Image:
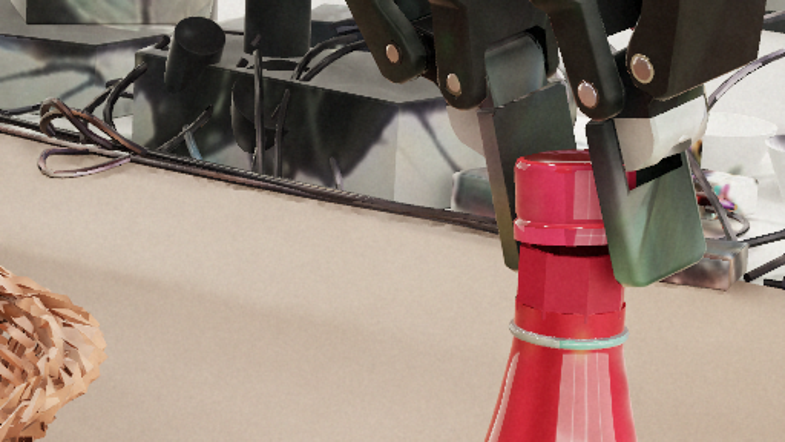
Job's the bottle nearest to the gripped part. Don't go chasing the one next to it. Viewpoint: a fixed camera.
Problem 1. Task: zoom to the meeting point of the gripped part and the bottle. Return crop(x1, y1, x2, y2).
crop(480, 110, 690, 320)
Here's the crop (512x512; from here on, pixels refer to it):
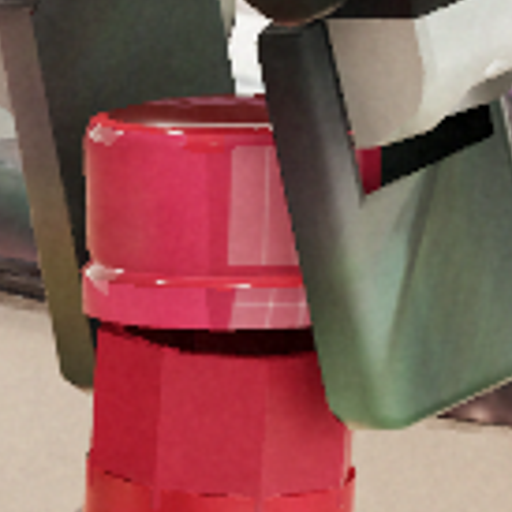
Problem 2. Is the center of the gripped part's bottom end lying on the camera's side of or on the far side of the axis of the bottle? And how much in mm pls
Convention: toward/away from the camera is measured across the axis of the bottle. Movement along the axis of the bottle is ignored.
far side, 0.7 mm
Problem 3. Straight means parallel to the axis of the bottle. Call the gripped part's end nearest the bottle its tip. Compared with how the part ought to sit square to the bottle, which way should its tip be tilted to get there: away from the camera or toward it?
Away from the camera
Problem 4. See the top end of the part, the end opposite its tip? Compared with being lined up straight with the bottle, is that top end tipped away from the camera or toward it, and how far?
Away from the camera, 4.9 degrees.
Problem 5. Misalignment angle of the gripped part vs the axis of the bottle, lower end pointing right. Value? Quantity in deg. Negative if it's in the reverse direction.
+5.1
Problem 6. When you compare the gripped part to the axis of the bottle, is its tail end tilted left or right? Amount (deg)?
left, 5.1 deg
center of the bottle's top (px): [229, 328]
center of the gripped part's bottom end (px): [248, 305]
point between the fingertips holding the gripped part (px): [303, 375]
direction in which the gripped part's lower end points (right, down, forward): [0.03, 0.99, 0.13]
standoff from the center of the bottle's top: 2.0 mm
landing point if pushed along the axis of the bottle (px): [247, 328]
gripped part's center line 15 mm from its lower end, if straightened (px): [259, 140]
